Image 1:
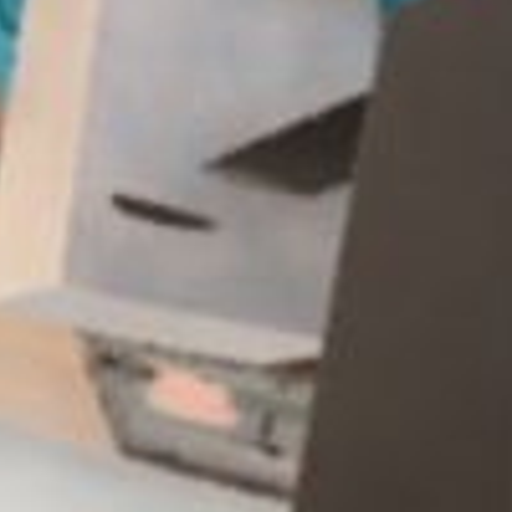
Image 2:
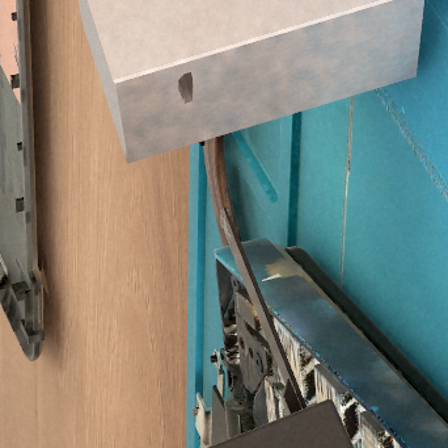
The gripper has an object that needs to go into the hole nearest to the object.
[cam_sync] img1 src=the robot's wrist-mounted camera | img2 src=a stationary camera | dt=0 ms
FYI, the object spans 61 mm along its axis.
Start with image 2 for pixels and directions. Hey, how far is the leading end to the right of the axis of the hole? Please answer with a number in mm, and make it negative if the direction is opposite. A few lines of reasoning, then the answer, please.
Leading end at x=222, y=215, hole at x=185, y=88
Gap along the axis ≈ 25.1 mm
Pushed straight in, it lands at x=180, y=86
Its miss has a component of 4.2 px to the left
Scale that way ≈ 5.59 px/mm
Offset = 4.2 / 5.59 = 0.8 mm
Answer: -0.8

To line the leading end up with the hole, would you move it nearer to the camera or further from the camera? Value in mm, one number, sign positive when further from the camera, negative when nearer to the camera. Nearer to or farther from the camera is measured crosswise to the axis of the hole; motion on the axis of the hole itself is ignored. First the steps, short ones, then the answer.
Image 2: leading end at x=222, y=215, hole at x=185, y=88
Image 1: leading end at x=250, y=185, hole at x=165, y=216
Let g be the gap along the axis, d the offset away from image 2's camera, and s the offset to the right in image 2
s ≈ -0.7 mm
In image 2 it looks 23.2 mm out along the axis: 0.95 g + 0.32 d = 23.2
In image 1 it looks 10.5 mm out along the axis: 0.49 g + 0.79 d + 0.38 s = 10.5
Solving: g = 25.1 mm, d = -1.9 mm
Answer: 1.9

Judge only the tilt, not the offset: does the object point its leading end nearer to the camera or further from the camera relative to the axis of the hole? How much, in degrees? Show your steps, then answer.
If it were straight, the object would be seen about 74° from end-on
It's seen about 78° from end-on
Its back end leans 78 - 74 = 4° further from the camera, so its leading end points nearer to the camera
Answer: Nearer, 4°

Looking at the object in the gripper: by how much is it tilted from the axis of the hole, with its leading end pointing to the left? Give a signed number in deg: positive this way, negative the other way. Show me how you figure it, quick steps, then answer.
Leading end at x=222, y=215
30 mm back along its center line: x=284, y=372
If it were straight, that would be at x=273, y=373
The difference has a component of 10.1 px to the right
At about 5.75 px/mm, that's 10.1 / 5.75 = 1.8 mm
Its back end leans asin(1.8 / 30) = 3° that way, so its leading end points to the left
Answer: 3
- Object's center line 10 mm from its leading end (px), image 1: x=301, y=165
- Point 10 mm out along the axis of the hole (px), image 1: x=201, y=203
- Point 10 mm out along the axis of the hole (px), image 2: x=202, y=139
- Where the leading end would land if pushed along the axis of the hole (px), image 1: x=153, y=219
